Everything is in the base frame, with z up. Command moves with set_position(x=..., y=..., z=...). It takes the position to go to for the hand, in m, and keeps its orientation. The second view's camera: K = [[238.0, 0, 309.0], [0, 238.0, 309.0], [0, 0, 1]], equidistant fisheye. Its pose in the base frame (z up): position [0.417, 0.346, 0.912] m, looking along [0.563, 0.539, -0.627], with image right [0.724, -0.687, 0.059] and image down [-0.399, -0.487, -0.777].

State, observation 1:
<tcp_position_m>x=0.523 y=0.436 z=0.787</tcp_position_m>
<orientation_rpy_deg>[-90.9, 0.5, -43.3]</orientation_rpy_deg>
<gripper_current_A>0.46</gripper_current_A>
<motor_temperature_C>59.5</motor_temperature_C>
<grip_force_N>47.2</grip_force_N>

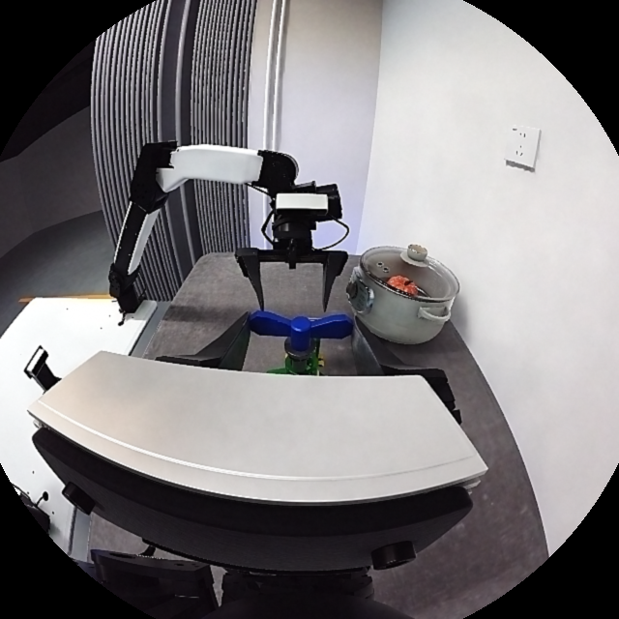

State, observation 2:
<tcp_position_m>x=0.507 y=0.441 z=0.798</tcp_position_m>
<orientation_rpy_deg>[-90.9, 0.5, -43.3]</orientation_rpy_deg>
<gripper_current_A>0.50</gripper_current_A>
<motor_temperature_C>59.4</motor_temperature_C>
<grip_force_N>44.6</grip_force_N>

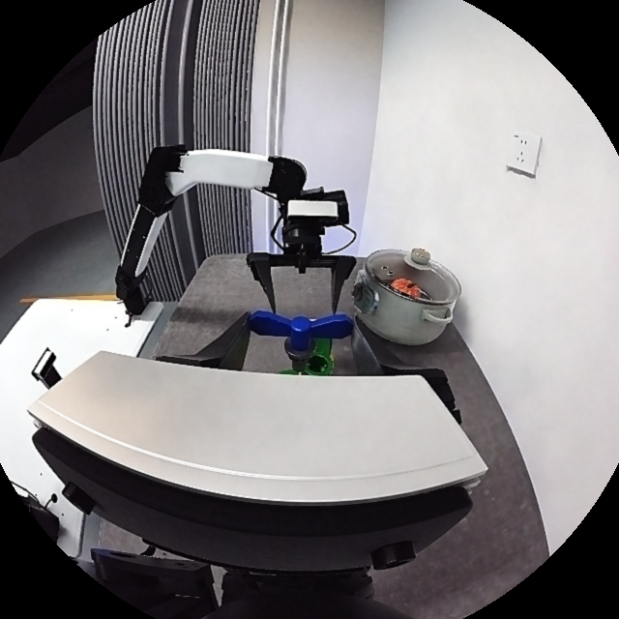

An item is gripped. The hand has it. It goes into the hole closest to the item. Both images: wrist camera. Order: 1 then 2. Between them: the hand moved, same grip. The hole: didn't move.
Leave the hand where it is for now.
set_position(x=0.507, y=0.441, z=0.798)

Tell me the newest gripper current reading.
0.50 A

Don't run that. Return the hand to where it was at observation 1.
set_position(x=0.523, y=0.436, z=0.787)
